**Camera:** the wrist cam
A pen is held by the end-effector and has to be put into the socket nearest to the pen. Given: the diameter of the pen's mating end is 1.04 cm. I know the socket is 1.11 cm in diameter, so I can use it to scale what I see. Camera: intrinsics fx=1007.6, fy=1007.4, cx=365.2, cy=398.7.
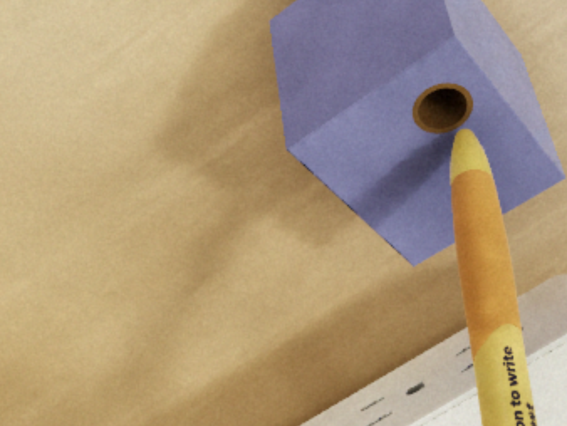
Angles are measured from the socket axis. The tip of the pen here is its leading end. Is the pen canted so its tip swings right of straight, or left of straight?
Right
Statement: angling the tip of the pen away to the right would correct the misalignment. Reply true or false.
false
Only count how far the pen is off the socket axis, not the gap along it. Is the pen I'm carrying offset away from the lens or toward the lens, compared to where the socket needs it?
It's offset away from the lens.
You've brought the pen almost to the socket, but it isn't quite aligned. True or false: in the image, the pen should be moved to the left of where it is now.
True
